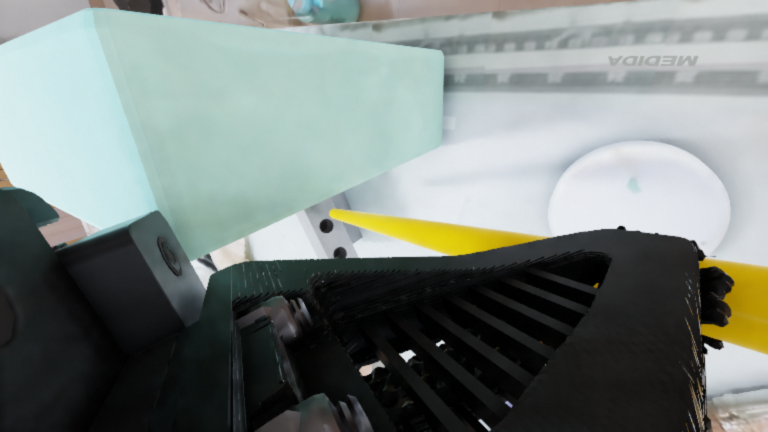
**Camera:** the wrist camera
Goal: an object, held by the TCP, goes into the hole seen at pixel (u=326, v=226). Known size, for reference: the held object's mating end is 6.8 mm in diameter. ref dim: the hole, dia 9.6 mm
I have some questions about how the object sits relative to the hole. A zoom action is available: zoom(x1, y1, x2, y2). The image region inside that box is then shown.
zoom(270, 170, 370, 270)
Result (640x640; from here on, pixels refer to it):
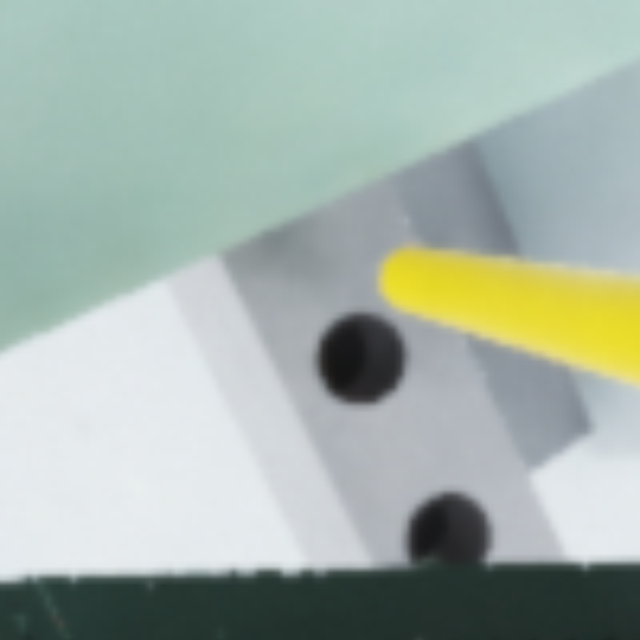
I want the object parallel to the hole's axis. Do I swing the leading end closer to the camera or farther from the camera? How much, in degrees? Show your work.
Leading end at (410, 278)
30 mm back along its center line: (543, 308)
If it were straight, that would be at (519, 283)
The difference has a component of 27.0 px farther from the camera
At about 11.25 px/mm, that's 27.0 / 11.25 = 2.4 mm
Its tail end leans asin(2.4 / 30) = 5° that way, so its leading end points closer to the camera
Final answer: 5 deg farther
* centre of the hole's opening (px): (361, 358)
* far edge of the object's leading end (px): (441, 282)
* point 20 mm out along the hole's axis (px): (420, 369)
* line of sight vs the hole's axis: 16 deg
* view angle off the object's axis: 22 deg
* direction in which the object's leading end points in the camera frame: [-0.51, -0.09, 0.86]
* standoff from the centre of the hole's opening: 16.3 mm
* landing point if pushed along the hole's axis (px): (363, 276)
